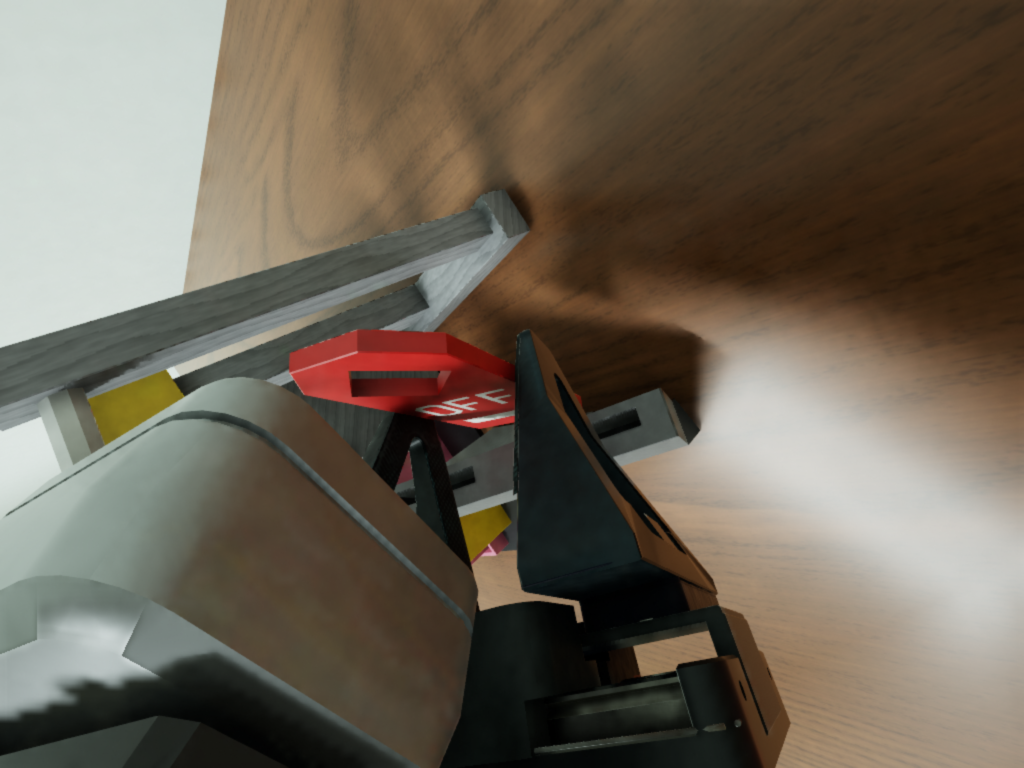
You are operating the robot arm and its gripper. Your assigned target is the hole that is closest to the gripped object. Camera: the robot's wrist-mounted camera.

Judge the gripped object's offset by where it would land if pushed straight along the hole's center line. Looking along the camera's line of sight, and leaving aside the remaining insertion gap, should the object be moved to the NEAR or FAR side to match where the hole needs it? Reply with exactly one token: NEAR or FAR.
NEAR
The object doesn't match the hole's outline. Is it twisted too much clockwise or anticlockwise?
clockwise
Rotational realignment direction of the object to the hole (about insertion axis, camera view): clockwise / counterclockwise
counterclockwise
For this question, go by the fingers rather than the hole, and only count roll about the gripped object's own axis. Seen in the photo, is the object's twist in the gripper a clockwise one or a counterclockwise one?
It's a clockwise twist.
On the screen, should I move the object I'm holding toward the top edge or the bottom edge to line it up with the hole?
bottom
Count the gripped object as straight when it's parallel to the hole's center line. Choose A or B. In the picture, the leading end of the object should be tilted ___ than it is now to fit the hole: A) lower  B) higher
A
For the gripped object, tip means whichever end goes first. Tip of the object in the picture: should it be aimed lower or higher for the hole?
lower
